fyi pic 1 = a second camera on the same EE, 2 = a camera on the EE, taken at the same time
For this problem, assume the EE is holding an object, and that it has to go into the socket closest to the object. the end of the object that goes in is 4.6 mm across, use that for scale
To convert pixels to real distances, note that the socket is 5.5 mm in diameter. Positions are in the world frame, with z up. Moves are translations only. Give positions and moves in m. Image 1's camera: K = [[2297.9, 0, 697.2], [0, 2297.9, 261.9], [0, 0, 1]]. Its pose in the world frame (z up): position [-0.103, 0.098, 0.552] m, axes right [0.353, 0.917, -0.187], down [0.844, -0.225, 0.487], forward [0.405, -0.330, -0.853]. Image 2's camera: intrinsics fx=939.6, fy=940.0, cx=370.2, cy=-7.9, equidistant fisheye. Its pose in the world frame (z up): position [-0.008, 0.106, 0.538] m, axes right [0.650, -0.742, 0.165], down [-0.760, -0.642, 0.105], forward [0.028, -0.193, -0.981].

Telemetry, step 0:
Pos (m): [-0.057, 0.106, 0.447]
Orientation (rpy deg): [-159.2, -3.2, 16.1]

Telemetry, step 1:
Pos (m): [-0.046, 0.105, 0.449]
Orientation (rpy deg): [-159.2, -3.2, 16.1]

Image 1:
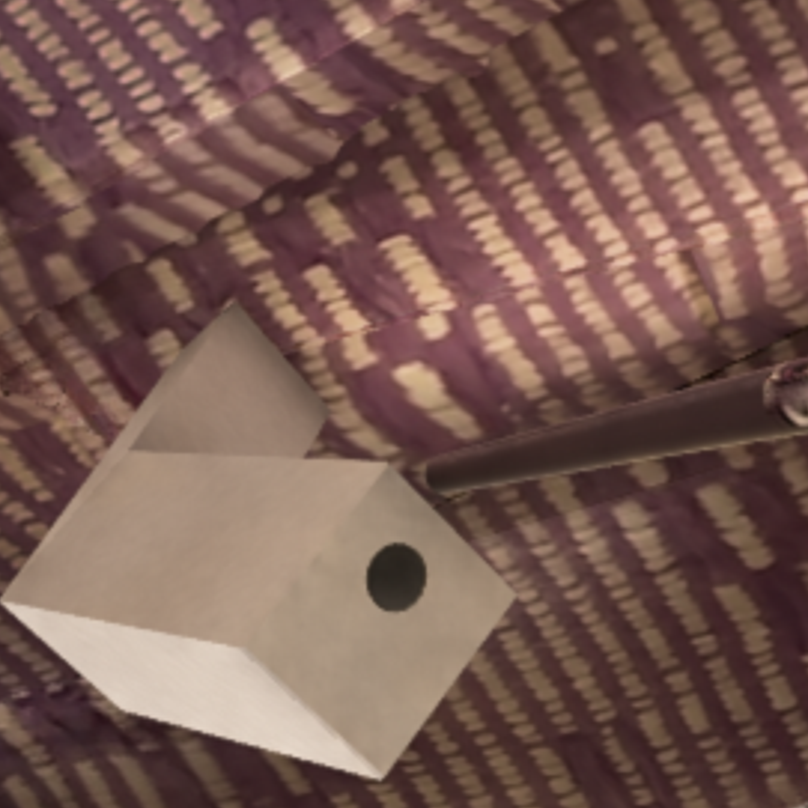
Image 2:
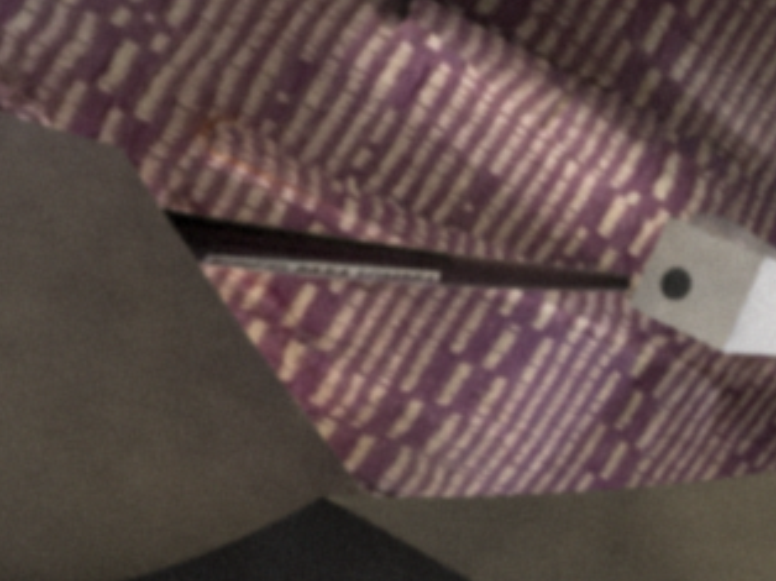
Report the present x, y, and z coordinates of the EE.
[-0.046, 0.105, 0.449]

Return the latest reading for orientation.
[-159.2, -3.2, 16.1]

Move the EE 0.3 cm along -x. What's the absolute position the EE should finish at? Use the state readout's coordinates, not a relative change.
[-0.049, 0.105, 0.449]

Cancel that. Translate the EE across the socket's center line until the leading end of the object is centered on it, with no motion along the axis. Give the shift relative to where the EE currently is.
[0.005, -0.003, 0.007]

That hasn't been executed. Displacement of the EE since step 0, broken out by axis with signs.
[0.011, -0.001, 0.002]
